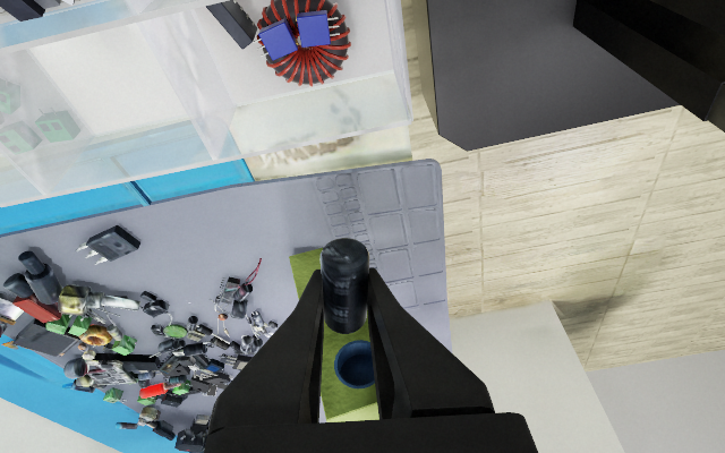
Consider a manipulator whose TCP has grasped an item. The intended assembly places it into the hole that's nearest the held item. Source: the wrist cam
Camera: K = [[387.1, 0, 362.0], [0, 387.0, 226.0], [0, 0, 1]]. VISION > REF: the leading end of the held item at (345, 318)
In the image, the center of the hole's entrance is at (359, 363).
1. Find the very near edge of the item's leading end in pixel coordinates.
(347, 335)
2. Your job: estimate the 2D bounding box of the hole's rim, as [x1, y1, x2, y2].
[337, 342, 381, 385]
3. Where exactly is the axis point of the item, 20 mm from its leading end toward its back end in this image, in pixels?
(344, 288)
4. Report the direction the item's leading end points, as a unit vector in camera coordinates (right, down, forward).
[-0.02, 0.77, 0.63]
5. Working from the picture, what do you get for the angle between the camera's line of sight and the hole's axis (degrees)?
26
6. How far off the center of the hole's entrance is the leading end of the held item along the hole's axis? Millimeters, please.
15.7 mm
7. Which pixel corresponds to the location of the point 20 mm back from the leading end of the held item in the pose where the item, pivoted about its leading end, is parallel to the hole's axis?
(341, 291)
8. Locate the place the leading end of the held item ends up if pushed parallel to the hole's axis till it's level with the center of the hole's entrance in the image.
(348, 336)
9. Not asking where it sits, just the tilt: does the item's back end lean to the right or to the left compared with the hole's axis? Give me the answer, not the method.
Right
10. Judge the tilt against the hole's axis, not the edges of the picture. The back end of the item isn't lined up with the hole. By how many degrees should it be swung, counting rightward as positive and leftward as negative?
-5°
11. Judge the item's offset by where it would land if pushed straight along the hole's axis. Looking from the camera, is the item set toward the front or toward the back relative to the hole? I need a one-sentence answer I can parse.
It is set toward the back.
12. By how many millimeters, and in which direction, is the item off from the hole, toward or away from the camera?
14.4 mm away from the camera
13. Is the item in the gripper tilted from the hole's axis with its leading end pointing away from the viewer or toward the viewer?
Toward
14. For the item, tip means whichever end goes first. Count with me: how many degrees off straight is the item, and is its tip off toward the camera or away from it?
5 degrees, toward the camera.
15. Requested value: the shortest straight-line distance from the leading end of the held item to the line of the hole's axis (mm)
14.8
